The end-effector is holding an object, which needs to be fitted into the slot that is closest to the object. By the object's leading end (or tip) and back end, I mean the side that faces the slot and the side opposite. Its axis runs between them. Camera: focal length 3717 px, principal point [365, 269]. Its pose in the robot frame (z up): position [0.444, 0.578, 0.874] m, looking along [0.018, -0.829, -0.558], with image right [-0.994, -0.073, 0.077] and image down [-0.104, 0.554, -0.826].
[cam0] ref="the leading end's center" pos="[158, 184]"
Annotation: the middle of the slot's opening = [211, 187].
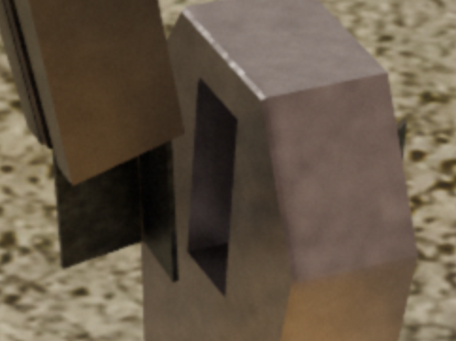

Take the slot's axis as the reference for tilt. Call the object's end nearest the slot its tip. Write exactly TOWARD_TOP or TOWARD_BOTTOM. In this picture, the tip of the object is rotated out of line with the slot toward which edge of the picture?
TOWARD_TOP
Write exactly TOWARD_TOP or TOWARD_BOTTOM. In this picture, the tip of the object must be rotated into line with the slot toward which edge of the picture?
TOWARD_BOTTOM
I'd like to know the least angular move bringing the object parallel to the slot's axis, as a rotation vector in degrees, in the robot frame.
[4, -7, 0]
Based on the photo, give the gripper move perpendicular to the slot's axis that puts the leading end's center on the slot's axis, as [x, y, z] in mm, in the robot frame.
[0.1, -0.2, -2.2]
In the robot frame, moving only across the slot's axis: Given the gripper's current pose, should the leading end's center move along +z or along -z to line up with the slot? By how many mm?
2 mm -z
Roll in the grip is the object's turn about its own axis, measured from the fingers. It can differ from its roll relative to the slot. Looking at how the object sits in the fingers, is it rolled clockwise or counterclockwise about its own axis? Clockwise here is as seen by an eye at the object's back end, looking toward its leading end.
clockwise
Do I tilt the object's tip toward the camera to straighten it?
No.
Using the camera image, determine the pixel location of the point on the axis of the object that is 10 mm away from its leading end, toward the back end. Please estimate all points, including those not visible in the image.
[85, 209]
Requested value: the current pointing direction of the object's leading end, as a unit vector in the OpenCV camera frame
[0.89, -0.32, 0.34]
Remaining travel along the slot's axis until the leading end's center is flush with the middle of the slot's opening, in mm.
7 mm
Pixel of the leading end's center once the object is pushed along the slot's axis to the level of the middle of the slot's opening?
[213, 172]
